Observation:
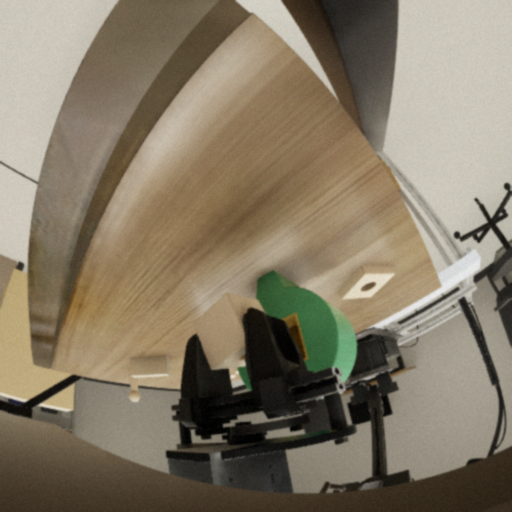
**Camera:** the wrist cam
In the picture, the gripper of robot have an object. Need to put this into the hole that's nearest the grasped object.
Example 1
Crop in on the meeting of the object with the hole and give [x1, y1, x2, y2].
[180, 270, 340, 430]
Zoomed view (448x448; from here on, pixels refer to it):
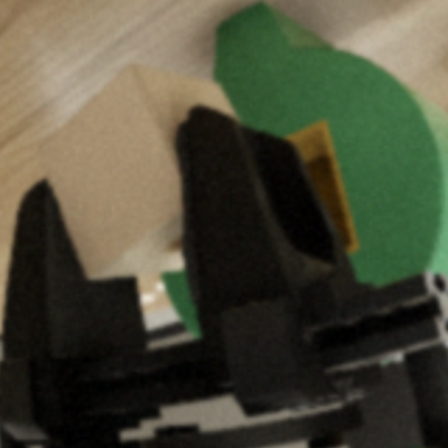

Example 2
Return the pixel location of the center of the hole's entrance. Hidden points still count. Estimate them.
(280, 207)

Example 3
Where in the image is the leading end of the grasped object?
(200, 178)

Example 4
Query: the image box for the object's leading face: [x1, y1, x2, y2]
[127, 82, 285, 271]

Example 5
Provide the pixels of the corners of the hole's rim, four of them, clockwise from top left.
(218, 172), (322, 126), (352, 246), (239, 284)

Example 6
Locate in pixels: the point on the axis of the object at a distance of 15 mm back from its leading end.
(156, 176)

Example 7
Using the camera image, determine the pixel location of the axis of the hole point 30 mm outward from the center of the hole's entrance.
(205, 188)

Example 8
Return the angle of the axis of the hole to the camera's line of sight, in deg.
33

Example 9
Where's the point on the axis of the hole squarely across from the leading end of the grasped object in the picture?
(205, 188)

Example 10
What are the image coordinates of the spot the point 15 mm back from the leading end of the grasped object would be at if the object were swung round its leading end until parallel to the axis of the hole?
(153, 165)

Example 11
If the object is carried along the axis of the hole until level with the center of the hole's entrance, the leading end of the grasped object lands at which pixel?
(275, 198)

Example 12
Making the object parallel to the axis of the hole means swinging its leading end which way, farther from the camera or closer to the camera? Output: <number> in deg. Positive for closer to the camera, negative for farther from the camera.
5

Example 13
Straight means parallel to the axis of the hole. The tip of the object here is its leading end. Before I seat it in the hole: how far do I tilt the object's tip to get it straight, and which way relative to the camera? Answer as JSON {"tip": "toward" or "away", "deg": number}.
{"tip": "toward", "deg": 5}

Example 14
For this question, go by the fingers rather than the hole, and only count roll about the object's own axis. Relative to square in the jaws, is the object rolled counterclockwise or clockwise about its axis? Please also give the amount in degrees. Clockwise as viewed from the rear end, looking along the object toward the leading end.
14° counterclockwise

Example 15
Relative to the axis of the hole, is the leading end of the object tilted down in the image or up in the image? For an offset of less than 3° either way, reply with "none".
up

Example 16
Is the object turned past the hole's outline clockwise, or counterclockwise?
counterclockwise

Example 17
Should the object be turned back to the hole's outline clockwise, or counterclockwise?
clockwise

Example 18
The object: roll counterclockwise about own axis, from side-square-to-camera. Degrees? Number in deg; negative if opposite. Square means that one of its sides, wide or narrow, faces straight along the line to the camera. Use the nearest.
34
